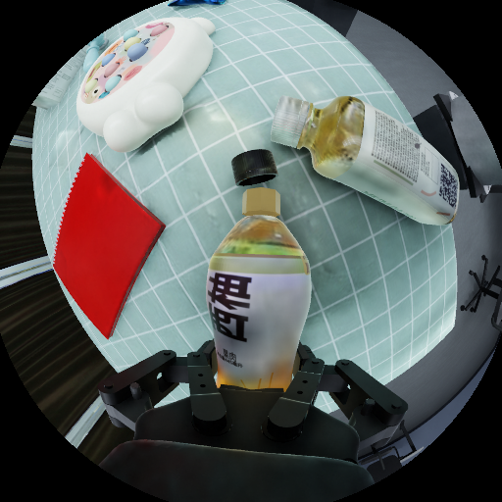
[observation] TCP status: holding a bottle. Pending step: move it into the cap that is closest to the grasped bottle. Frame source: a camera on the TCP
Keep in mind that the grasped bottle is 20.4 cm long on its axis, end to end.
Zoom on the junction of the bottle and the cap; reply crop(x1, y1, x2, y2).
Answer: crop(170, 120, 360, 310)
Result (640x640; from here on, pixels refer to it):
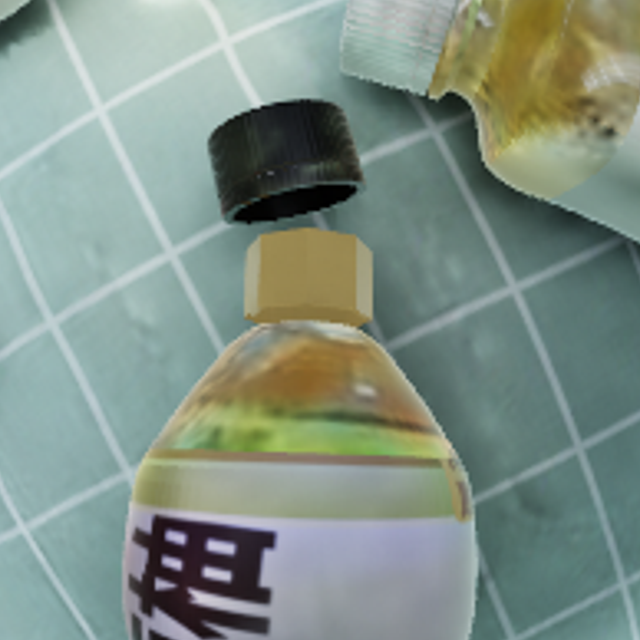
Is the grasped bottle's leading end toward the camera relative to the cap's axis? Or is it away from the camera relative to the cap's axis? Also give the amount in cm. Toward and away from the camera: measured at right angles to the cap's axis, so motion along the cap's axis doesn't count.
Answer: Unclear from this view: somewhere between 0.60 cm toward and 0.90 cm away. A closer look or another angle would help.
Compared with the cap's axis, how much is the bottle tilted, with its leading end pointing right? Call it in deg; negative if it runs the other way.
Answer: +14
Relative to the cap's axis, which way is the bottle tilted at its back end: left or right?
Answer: Left
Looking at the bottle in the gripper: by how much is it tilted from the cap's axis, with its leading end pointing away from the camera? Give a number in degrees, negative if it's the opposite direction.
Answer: +12
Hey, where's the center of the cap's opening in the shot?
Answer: (295,204)
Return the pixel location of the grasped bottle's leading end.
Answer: (309,250)
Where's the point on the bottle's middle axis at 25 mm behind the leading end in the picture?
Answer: (306,371)
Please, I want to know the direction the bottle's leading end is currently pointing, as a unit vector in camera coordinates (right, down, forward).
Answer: [0.03, -1.00, 0.03]
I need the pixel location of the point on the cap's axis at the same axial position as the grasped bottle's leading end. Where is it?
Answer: (307,252)
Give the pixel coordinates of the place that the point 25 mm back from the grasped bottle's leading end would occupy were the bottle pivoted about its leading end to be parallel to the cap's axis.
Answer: (336,369)
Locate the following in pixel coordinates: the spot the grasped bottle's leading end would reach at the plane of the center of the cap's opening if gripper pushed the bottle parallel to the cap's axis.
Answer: (297,200)
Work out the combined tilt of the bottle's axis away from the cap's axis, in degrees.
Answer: 18°
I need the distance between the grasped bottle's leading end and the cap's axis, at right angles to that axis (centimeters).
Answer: 0.27 cm
